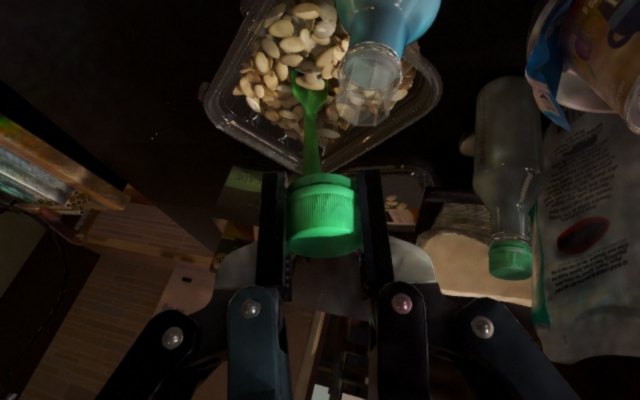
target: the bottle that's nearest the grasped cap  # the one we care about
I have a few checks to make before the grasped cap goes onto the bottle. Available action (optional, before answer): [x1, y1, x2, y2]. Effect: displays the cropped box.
[200, 20, 450, 270]
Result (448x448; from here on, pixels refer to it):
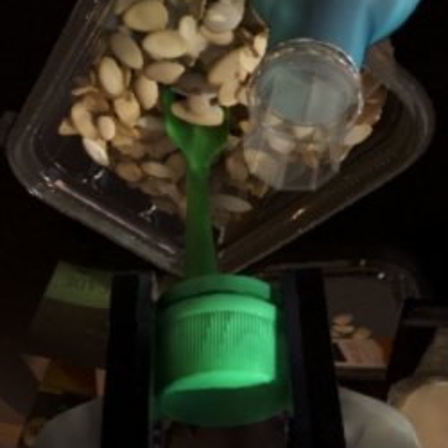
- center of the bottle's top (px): (290, 159)
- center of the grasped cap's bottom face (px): (219, 310)
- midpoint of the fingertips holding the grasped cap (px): (219, 293)
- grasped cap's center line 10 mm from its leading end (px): (221, 357)
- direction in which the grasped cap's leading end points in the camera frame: [-0.03, -0.87, 0.49]
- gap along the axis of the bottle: 3.7 cm
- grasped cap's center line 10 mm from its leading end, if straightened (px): (207, 357)
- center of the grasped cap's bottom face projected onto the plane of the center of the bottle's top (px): (258, 166)
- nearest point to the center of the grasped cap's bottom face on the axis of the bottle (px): (254, 307)
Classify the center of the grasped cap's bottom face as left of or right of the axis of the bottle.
left
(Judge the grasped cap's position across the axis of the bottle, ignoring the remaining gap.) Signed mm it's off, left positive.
6 mm
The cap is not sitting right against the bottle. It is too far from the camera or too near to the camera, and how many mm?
Too far from the camera, by 4 mm.
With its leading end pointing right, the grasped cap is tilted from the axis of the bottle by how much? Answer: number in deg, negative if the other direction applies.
-15
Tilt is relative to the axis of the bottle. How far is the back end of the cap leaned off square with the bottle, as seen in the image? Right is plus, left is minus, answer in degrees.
15°
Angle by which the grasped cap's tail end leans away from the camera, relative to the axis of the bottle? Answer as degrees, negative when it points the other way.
-3
